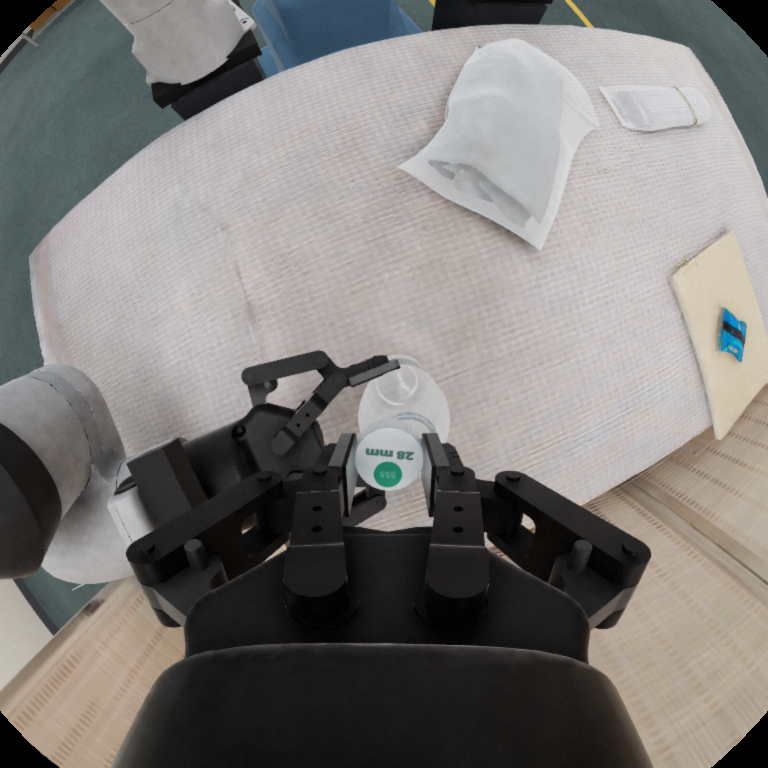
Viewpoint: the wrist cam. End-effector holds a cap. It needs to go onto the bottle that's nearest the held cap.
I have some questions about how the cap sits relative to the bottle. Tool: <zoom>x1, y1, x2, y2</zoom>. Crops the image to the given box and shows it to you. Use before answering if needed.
<zoom>300, 350, 460, 510</zoom>
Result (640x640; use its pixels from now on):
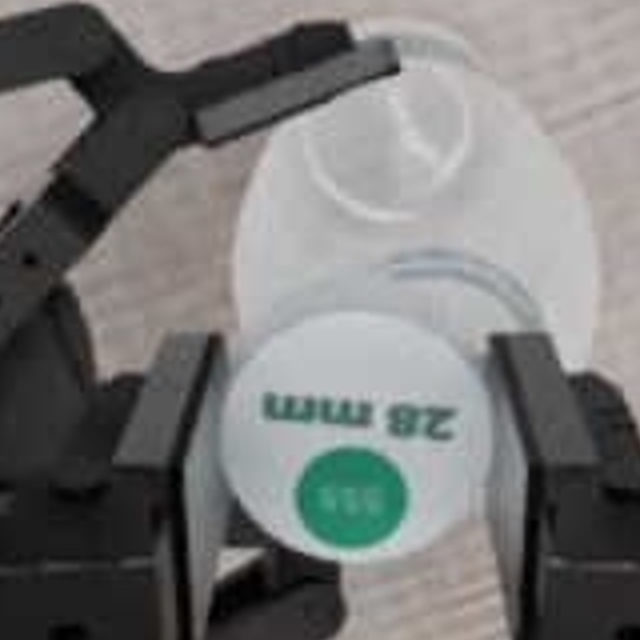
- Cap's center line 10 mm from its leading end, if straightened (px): (356, 429)
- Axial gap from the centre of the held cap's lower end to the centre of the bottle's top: 4.2 mm
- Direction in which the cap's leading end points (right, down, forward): [0.01, -0.14, 0.99]
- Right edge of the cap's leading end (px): (489, 388)
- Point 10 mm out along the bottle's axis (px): (443, 438)

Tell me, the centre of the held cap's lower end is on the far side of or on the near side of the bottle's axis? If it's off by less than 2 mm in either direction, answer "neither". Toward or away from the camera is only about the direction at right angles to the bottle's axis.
Near side

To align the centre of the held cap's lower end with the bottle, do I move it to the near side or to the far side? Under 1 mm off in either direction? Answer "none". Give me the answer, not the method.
Far side
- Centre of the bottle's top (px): (438, 409)

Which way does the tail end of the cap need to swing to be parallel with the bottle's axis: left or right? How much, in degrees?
Left, 0.2°
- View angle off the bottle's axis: 19.8°
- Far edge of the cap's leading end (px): (367, 520)
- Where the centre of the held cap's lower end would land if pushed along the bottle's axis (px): (357, 388)
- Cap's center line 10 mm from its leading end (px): (357, 429)
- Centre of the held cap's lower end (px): (357, 400)
